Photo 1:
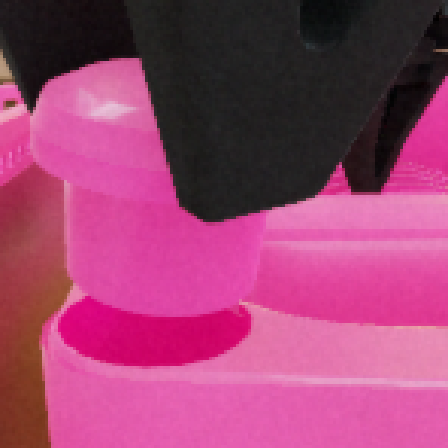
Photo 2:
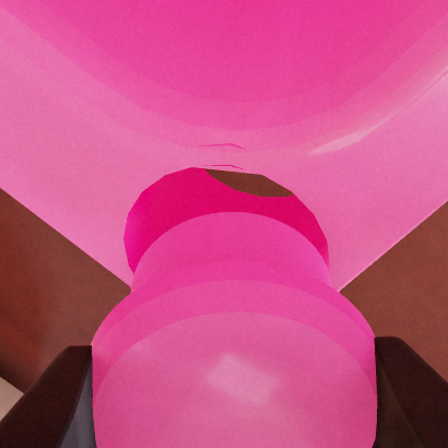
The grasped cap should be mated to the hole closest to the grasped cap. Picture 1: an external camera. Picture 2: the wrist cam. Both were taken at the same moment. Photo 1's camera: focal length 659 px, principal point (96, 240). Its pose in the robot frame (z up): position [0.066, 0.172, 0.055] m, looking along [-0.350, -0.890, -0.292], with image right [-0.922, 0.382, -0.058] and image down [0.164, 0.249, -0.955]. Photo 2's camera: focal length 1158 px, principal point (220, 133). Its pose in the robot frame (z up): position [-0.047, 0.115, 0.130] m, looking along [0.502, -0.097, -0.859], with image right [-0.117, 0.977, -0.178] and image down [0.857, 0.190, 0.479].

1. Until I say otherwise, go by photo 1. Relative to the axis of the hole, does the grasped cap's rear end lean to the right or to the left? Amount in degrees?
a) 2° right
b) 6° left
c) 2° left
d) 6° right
d
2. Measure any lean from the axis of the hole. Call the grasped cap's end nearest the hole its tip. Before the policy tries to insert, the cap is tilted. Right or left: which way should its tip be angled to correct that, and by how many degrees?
Right, 6 degrees
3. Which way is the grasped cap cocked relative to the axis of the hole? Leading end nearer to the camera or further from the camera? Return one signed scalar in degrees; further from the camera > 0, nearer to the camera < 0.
9
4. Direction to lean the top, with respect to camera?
Away from the camera.
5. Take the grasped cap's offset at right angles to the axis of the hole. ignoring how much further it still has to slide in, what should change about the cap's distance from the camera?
make it farther
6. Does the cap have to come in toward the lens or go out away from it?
out
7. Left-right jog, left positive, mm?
1.0 mm
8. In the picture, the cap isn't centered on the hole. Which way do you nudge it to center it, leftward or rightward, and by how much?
Leftward, 1.0 mm
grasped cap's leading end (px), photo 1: (159, 264)
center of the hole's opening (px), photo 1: (153, 320)
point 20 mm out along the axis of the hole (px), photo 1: (147, 158)
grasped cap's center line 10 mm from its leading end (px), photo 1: (166, 184)
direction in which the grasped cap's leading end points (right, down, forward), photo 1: [-0.03, 0.89, 0.45]
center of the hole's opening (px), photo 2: (225, 252)
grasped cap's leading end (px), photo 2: (231, 295)
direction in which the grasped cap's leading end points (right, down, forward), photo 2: [-0.01, -0.49, 0.87]
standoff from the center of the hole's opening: 7.8 mm
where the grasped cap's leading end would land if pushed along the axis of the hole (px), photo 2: (242, 255)
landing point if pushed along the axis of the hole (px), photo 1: (161, 326)
